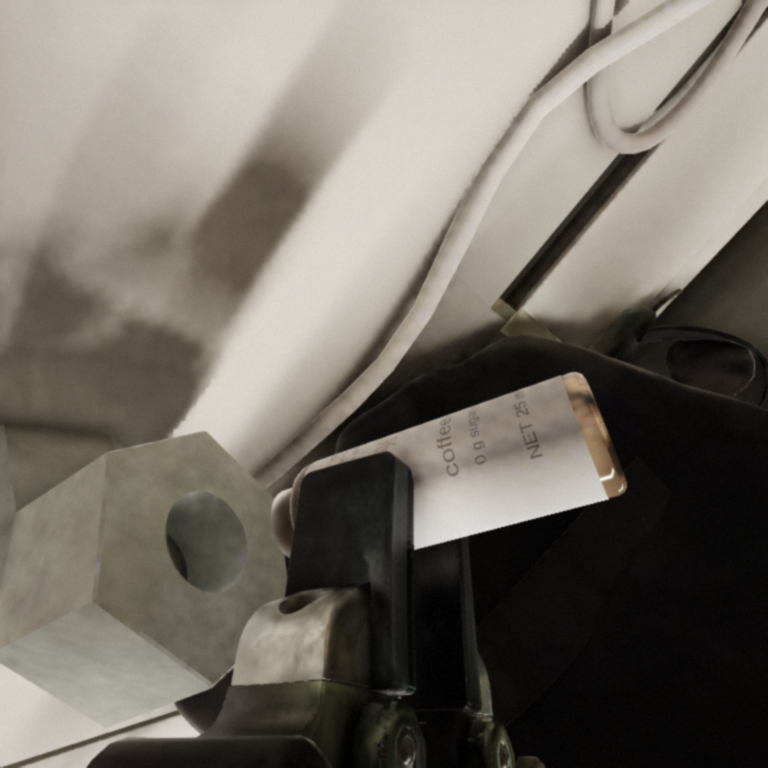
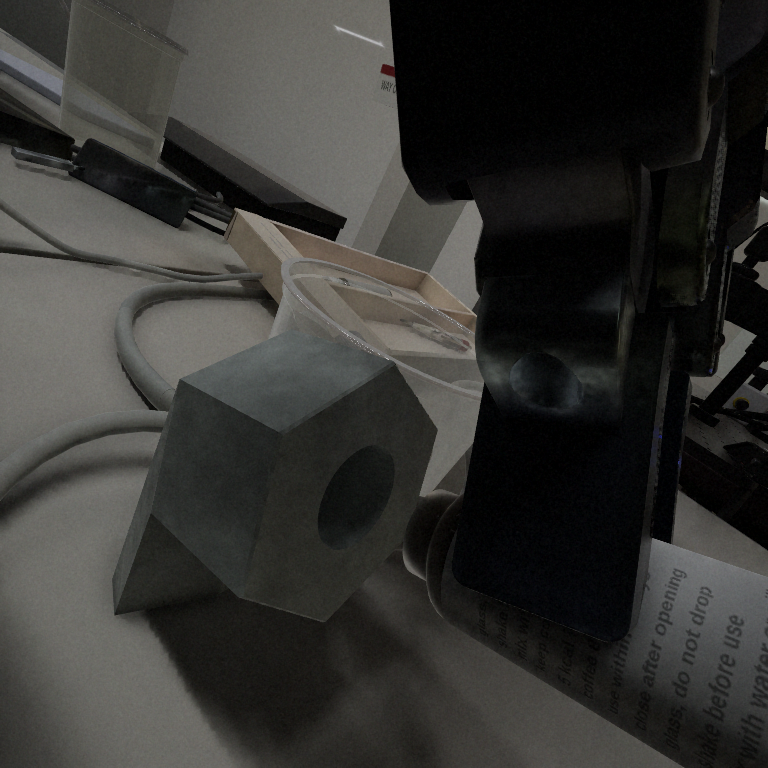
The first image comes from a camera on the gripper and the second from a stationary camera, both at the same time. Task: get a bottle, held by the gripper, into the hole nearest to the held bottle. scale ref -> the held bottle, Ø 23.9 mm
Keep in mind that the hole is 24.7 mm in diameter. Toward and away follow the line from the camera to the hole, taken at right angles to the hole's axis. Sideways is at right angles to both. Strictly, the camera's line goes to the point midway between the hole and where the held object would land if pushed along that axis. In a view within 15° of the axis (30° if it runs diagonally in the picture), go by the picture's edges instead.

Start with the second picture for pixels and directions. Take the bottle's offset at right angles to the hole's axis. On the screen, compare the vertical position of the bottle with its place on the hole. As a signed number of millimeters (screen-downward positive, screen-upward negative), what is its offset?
-1.1 mm
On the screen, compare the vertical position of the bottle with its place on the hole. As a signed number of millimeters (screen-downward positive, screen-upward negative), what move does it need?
+1.1 mm
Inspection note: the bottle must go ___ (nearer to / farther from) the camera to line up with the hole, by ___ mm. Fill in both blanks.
Farther from, 6.2 mm
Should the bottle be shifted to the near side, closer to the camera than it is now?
No
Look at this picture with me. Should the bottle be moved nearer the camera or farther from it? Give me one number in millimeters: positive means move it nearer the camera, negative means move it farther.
-6.2 mm
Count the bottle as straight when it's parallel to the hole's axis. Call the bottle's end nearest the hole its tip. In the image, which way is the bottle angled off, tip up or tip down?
Tip down
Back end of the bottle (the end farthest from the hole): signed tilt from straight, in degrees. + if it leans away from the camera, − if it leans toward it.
-7°
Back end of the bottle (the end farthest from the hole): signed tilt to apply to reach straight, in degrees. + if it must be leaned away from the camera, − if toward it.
7°
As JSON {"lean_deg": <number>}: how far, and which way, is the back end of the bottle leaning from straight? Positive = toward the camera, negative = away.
{"lean_deg": 7}
